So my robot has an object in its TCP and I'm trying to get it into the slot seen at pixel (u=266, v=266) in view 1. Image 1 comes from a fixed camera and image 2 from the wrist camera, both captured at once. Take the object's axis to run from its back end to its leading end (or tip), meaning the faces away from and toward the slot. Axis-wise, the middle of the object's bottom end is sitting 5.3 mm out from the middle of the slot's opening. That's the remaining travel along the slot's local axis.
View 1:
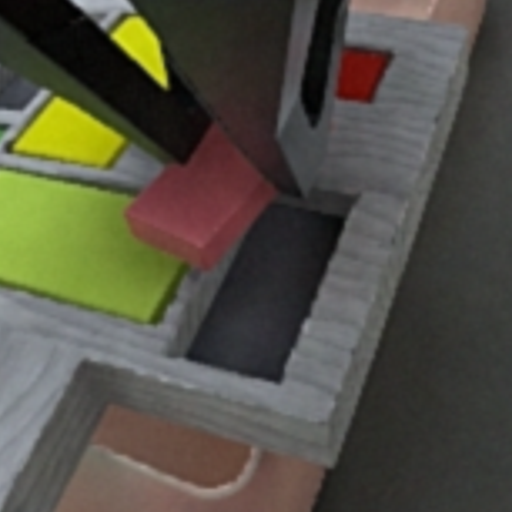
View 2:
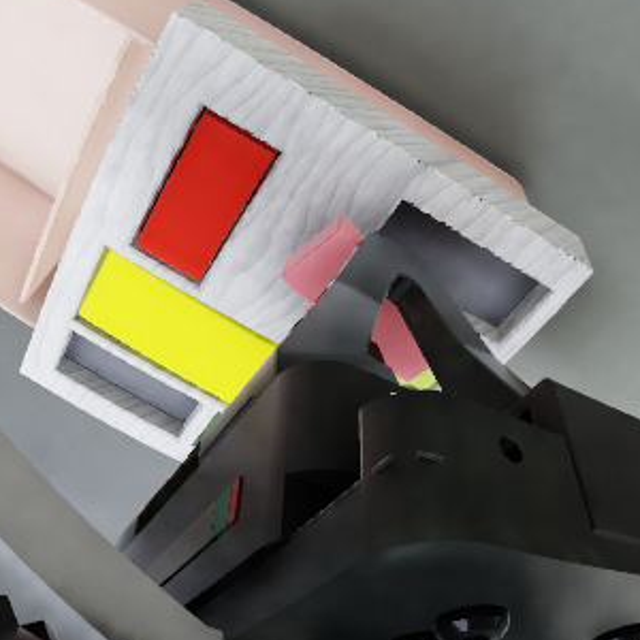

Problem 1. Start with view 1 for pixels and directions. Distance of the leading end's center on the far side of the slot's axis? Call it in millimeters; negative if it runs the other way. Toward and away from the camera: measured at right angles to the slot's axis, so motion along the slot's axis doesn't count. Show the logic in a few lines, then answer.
View 1: leading end at (237, 181), slot at (266, 266)
View 2: leading end at (377, 295), slot at (454, 279)
Let g be the gap along the axis, d the offset away from view 1's camera, and s the offset to the right in view 1
s ≈ -2.2 mm
In view 1 it looks 17.6 mm out along the axis: 0.65 g + 0.76 d + 0.01 s = 17.6
In view 2 it looks -18.7 mm across the axis (right is positive): -0.98 d + 0.19 s = -18.7
Solving: g = 5.3 mm, d = 18.7 mm
Answer: 18.7

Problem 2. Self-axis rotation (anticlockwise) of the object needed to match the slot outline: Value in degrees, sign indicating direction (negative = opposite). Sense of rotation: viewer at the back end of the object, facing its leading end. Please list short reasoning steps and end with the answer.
Across its leading end, its midline runs from (168, 256) to (297, 117)
Matched to the slot, that would run from (191, 264) to (275, 112)
So it's rolled about 14° clockwise
Answer: 14

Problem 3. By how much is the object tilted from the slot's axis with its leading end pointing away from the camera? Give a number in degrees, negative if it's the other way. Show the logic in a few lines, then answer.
Leading end at (237, 181)
10 mm back along its center line: (228, 143)
If it were straight, that would be at (228, 143)
The difference has a component of 0.2 px nearer to the camera
At about 3.42 px/mm, that's 0.2 / 3.42 = 0.1 mm
Its back end leans asin(0.1 / 10) = 1° that way, so its leading end points further from the camera
Answer: 1
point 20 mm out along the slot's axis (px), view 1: (251, 190)
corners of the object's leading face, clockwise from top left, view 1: (260, 105), (335, 130), (208, 275), (131, 238)
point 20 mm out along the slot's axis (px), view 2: (459, 330)
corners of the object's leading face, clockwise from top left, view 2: (284, 260), (342, 212), (465, 326), (407, 364)
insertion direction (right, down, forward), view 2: [0.08, -0.42, 0.90]
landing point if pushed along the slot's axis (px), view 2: (378, 282)
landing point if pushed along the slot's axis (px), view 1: (241, 200)

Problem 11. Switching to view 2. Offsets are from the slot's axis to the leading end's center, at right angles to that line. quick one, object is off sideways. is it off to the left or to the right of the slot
to the left

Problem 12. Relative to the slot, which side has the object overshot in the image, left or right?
Left
